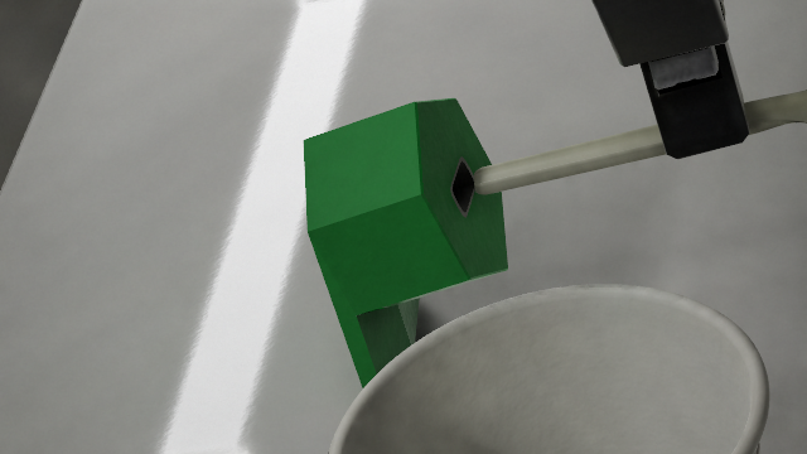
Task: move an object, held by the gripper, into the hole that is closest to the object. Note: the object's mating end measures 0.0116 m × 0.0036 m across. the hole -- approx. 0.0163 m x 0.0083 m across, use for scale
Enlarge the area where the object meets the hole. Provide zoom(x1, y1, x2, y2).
zoom(430, 80, 640, 290)
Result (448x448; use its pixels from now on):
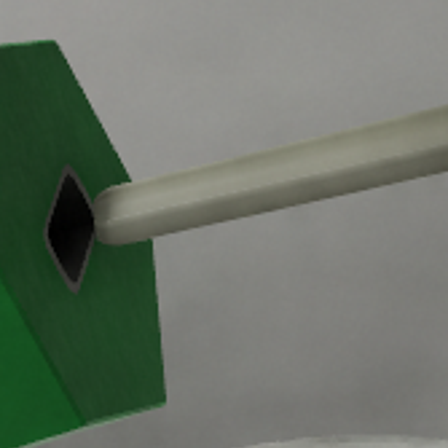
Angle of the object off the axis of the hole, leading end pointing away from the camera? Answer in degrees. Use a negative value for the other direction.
-14
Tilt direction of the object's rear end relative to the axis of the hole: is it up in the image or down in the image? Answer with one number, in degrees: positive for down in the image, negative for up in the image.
+5
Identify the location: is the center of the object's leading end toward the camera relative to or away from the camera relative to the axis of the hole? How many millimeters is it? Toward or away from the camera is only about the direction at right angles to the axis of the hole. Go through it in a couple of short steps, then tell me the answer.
Leading end at (95, 220), hole at (71, 228)
Gap along the axis ≈ 4.1 mm
Pushed straight in, it lands at (66, 229)
Its miss has a component of 4.7 px toward the camera
Scale that way ≈ 2.98 px/mm
Offset = 4.7 / 2.98 = 1.6 mm
Final answer: toward, 1.6 mm
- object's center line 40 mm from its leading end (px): (409, 146)
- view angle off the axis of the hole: 68°
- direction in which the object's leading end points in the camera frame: [-0.96, 0.23, 0.16]
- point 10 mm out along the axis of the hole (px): (142, 205)
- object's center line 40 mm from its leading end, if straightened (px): (386, 125)
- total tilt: 15°
